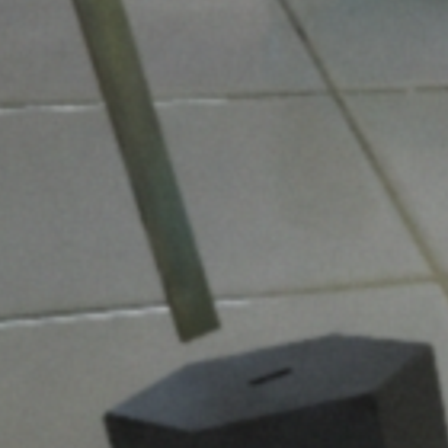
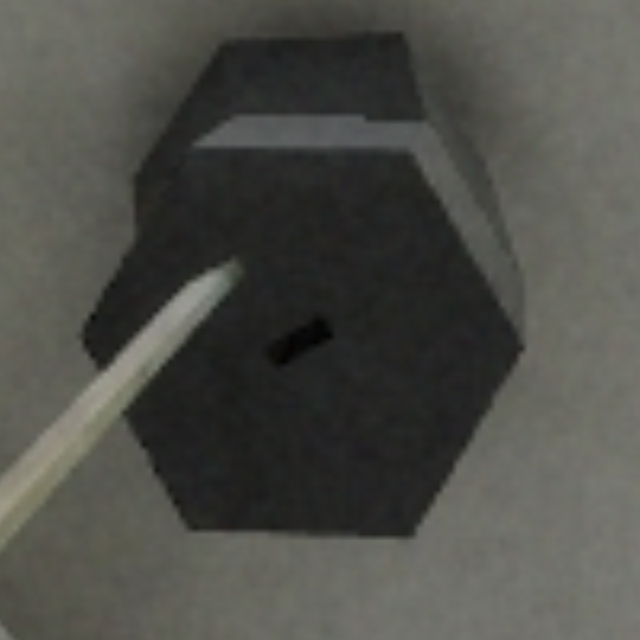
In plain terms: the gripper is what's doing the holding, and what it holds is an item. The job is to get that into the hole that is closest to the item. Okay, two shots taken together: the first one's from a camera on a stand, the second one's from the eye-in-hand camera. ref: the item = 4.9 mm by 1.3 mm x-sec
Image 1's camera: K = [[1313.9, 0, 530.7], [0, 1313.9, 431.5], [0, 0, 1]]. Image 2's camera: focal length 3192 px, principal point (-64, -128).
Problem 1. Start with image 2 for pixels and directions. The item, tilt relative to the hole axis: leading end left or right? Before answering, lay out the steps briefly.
Leading end at (215, 279)
50 mm back along its center line: (90, 414)
If it were straight, that would be at (139, 364)
The difference has a component of 49.1 px left
At about 15.44 px/mm, that's 49.1 / 15.44 = 3.2 mm
Its rear end leans asin(3.2 / 50) = 4° that way, so its leading end points right
Answer: Right

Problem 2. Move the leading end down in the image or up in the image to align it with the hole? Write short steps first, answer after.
Leading end at (215, 279), hole at (298, 342)
Gap along the axis ≈ 5.0 mm
Pushed straight in, it lands at (221, 272)
Its miss has a component of 68.1 px up in the image
Scale that way ≈ 12.37 px/mm
Offset = 68.1 / 12.37 = 5.5 mm
Answer: Down

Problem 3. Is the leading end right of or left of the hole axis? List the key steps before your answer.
Leading end at (215, 279), hole at (298, 342)
Gap along the axis ≈ 5.0 mm
Pushed straight in, it lands at (221, 272)
Its miss has a component of 77.7 px left
Scale that way ≈ 12.37 px/mm
Offset = 77.7 / 12.37 = 6.3 mm
Answer: Left
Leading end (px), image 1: (201, 334)
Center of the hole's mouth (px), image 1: (271, 376)
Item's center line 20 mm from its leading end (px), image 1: (145, 156)
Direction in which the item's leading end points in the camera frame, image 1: [0.19, 0.91, 0.38]
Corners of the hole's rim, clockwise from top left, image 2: (262, 348), (322, 314), (335, 336), (275, 369)
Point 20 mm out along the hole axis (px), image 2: (279, 376)
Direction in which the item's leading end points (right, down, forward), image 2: [0.25, -0.05, 0.97]
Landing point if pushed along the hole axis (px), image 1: (211, 378)

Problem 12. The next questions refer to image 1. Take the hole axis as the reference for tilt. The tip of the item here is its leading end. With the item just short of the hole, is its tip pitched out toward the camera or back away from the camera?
Back away from the camera

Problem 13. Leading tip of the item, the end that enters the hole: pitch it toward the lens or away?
Toward the lens
